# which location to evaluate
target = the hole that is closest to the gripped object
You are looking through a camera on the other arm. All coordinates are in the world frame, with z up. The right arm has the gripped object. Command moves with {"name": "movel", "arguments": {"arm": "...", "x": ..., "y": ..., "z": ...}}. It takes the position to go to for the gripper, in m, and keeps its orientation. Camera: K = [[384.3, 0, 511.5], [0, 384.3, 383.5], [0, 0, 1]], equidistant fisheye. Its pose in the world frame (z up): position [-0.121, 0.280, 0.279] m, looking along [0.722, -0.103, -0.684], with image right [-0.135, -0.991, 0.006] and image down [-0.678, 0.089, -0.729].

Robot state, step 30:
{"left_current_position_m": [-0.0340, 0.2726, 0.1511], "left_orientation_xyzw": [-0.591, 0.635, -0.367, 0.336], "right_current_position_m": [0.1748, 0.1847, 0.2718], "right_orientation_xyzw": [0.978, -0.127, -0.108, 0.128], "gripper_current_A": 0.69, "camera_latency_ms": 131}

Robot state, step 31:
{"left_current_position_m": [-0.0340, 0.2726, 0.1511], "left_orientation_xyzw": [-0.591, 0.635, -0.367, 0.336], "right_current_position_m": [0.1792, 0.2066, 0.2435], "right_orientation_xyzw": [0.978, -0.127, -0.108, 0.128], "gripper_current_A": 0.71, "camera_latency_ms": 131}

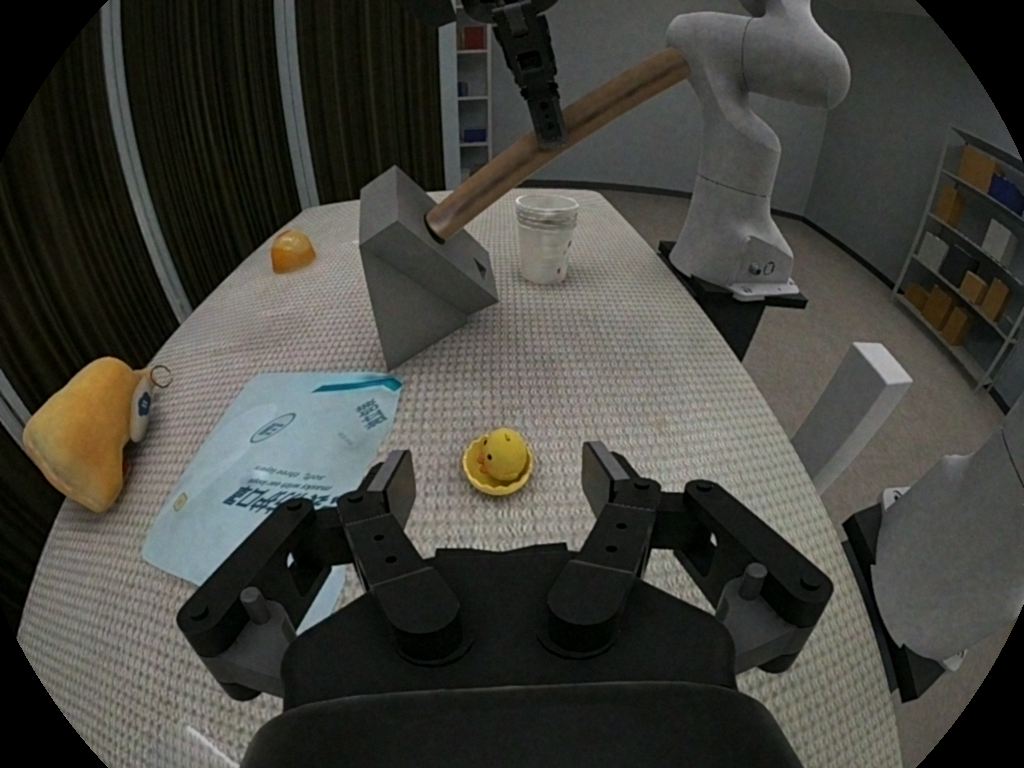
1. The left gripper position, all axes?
[-0.0340, 0.2726, 0.1511]
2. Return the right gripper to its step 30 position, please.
{"name": "movel", "arguments": {"arm": "right", "x": 0.1748, "y": 0.1847, "z": 0.2718}}
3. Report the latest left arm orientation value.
[-0.591, 0.635, -0.367, 0.336]
